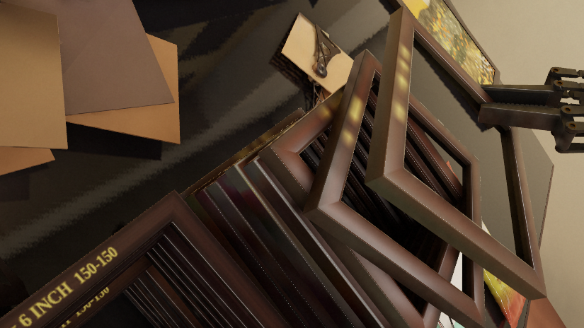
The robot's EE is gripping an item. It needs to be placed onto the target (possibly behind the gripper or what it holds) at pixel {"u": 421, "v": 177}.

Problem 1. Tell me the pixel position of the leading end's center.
(455,149)
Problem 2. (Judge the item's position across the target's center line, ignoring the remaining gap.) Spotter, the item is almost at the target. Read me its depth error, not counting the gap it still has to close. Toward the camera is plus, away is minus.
-6 mm
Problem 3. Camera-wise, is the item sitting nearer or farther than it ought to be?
farther
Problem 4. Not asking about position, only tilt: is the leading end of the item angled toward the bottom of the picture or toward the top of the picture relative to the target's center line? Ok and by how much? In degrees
0°
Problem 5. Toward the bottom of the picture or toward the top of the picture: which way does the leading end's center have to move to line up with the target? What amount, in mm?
Down, 9 mm
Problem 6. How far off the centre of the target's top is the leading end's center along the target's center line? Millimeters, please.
36 mm
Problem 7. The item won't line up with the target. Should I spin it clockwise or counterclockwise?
Spin it 4° clockwise.
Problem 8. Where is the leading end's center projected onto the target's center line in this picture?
(457,162)
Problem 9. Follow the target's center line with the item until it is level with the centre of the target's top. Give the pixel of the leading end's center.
(420,165)
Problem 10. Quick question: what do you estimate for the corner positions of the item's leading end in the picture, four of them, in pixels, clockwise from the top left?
(389,14), (504,131), (529,301), (363,184)
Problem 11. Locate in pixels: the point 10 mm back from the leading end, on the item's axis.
(466,145)
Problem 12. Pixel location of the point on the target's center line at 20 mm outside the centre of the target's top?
(441,169)
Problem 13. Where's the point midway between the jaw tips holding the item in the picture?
(482,103)
